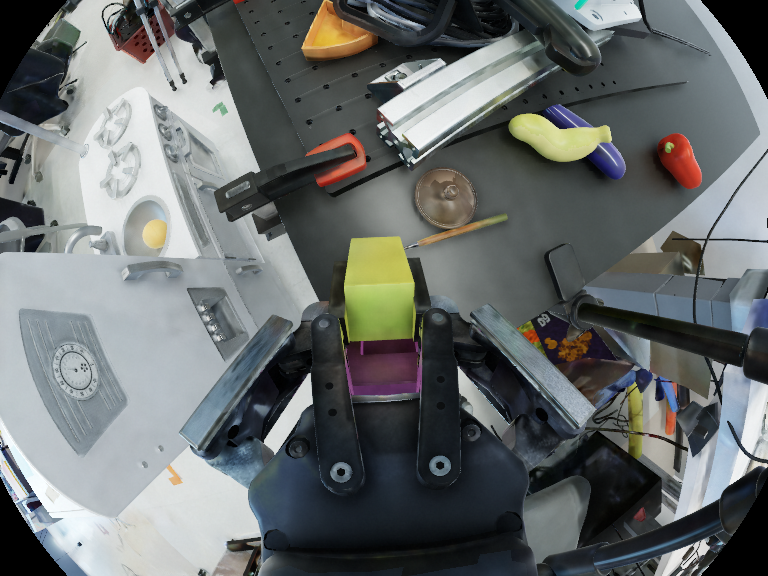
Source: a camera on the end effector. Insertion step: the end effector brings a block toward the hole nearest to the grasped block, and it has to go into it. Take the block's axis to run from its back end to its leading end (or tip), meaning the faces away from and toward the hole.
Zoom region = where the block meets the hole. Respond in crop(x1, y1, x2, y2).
crop(290, 210, 490, 410)
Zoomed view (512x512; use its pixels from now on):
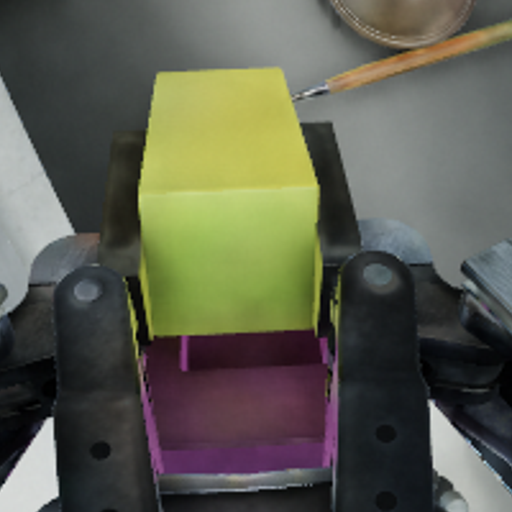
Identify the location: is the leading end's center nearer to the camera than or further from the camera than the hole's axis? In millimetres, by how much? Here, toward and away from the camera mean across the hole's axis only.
nearer, 0.5 mm
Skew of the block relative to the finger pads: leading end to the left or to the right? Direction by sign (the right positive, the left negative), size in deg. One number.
-0.5
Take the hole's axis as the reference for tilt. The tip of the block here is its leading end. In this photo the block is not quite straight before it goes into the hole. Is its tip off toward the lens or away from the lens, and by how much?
Toward the lens, 6.2°
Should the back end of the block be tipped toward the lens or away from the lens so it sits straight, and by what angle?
Toward the lens, 6.2°
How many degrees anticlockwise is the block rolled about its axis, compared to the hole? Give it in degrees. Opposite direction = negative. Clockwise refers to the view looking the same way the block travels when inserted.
+0.5
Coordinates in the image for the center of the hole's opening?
[251, 264]
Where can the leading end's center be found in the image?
[227, 246]
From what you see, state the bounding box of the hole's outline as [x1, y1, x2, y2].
[180, 184, 339, 371]
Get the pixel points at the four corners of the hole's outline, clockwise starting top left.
[184, 189], [303, 184], [339, 362], [180, 371]
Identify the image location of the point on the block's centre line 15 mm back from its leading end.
[225, 184]
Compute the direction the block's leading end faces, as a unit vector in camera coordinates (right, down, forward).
[0.02, 0.88, 0.48]
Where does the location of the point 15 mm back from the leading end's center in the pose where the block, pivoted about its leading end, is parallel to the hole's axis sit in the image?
[225, 188]
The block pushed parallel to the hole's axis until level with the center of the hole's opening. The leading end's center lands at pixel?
[228, 266]
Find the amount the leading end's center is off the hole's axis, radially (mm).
4.9 mm
